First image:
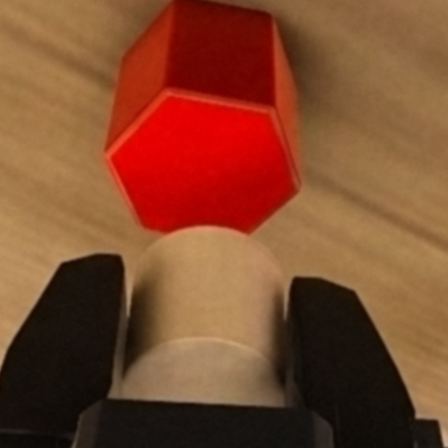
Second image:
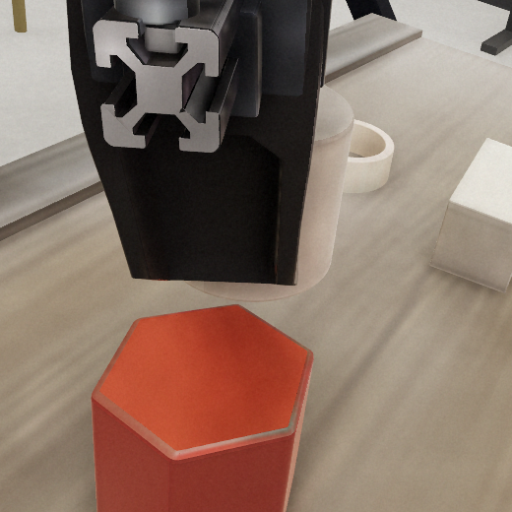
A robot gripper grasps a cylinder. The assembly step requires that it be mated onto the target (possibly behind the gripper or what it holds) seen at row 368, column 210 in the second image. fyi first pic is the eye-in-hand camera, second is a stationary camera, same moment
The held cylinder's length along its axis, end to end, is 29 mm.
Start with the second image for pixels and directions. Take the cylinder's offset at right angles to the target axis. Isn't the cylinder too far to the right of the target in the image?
Yes
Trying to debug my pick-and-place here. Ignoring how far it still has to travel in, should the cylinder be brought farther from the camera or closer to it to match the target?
Closer
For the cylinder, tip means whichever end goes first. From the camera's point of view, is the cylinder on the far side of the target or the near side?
The far side
